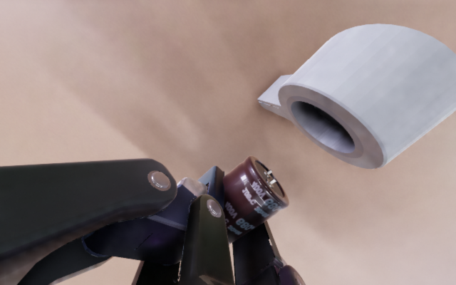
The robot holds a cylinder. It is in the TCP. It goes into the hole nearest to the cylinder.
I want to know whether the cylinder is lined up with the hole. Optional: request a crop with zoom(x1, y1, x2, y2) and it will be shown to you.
zoom(190, 60, 390, 260)
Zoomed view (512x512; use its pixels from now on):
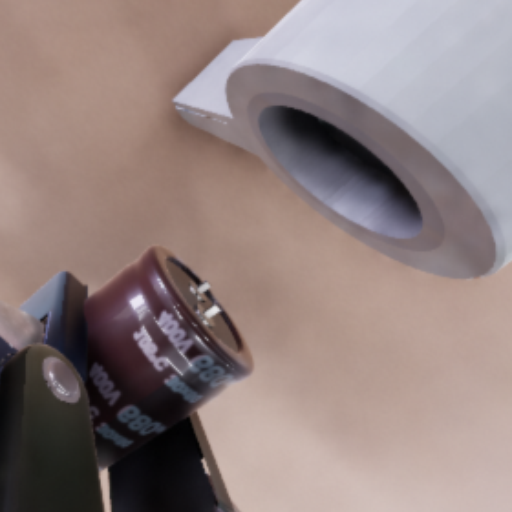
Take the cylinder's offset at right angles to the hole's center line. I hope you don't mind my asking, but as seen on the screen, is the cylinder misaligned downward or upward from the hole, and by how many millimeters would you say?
Downward, 3 mm
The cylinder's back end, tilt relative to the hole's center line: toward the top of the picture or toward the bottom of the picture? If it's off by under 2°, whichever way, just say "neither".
Up
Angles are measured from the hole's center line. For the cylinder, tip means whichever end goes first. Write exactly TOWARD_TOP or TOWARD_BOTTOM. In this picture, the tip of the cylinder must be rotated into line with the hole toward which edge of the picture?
TOWARD_TOP
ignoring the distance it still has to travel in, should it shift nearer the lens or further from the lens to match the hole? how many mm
nearer the lens, 7 mm
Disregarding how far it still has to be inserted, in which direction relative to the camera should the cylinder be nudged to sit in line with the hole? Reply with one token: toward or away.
toward
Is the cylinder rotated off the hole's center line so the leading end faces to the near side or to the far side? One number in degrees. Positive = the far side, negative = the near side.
-6.7
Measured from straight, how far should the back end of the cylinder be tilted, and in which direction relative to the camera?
6.7°, toward the camera
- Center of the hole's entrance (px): (328,172)
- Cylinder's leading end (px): (213,293)
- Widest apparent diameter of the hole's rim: 199 px
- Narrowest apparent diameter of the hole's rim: 70 px
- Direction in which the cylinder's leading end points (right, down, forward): [0.71, -0.65, -0.27]
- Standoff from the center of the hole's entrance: 29 mm
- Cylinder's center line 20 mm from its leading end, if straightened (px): (140,357)
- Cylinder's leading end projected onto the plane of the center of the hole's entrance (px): (330,192)
